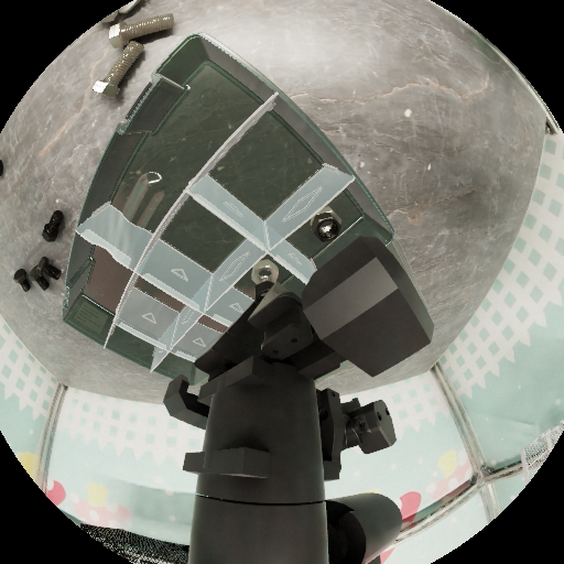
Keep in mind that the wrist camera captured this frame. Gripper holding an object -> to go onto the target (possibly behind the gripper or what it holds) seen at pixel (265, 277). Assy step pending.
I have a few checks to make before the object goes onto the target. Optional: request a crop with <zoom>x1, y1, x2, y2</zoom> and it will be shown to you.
<zoom>190, 210, 310, 330</zoom>
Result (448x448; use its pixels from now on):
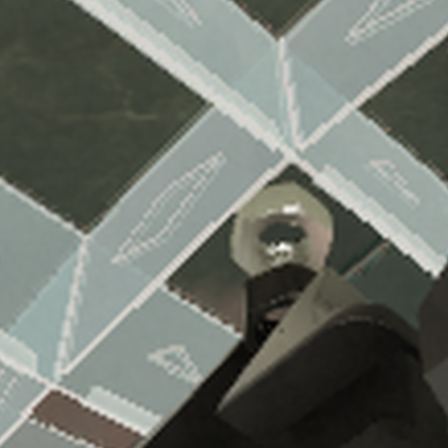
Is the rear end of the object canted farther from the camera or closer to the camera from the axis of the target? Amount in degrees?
farther, 3°
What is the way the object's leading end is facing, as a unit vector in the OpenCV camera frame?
[-0.14, -0.66, 0.74]
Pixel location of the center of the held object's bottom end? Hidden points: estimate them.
(286, 297)
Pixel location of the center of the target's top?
(283, 249)
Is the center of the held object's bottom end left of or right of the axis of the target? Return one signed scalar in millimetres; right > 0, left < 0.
0
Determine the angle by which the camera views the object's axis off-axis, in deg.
44°
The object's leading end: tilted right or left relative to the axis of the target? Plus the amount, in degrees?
left, 1°
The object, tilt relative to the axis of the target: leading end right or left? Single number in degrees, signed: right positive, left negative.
-1
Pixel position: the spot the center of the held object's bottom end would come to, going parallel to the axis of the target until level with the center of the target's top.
(282, 256)
